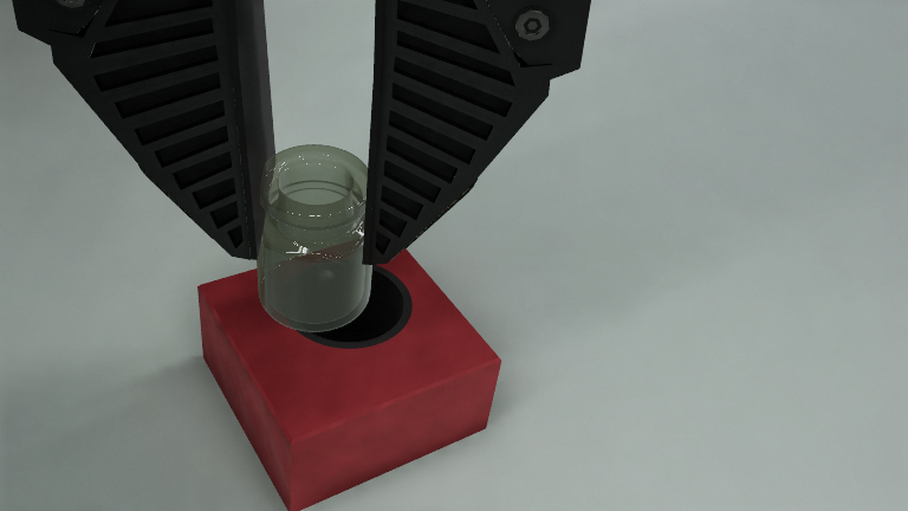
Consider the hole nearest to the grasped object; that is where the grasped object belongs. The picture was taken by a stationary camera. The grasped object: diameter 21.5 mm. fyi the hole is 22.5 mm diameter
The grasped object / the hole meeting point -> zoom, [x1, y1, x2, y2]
[160, 130, 460, 430]
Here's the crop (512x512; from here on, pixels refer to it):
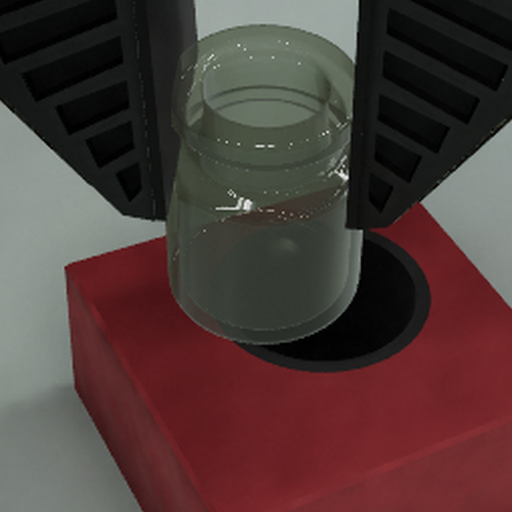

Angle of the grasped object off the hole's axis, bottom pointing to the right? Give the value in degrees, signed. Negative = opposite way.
1

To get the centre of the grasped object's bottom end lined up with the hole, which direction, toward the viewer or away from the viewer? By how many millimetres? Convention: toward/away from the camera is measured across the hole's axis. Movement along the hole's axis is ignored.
away, 1.6 mm

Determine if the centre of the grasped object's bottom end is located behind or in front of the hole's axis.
in front

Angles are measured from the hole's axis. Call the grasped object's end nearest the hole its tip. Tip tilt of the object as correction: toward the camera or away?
As correction, the tip should be tilted 5° toward the camera.

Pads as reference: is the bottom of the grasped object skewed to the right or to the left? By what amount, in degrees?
left, 1°

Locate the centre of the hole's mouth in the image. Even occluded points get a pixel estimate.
(321, 292)

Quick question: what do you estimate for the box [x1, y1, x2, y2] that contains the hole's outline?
[223, 229, 416, 361]

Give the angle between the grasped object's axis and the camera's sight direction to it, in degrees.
42°

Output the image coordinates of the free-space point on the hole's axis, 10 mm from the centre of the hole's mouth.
(325, 228)

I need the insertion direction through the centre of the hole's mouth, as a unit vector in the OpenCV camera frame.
[-0.12, 0.76, 0.64]

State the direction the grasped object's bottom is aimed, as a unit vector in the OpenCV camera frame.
[-0.11, 0.70, 0.70]

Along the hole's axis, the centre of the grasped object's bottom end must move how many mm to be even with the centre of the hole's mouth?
4.0 mm

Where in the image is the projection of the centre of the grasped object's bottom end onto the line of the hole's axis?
(322, 267)

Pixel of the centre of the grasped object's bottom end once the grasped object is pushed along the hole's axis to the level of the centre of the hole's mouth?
(264, 299)

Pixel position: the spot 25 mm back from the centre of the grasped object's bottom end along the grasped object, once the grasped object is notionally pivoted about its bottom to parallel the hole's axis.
(270, 97)
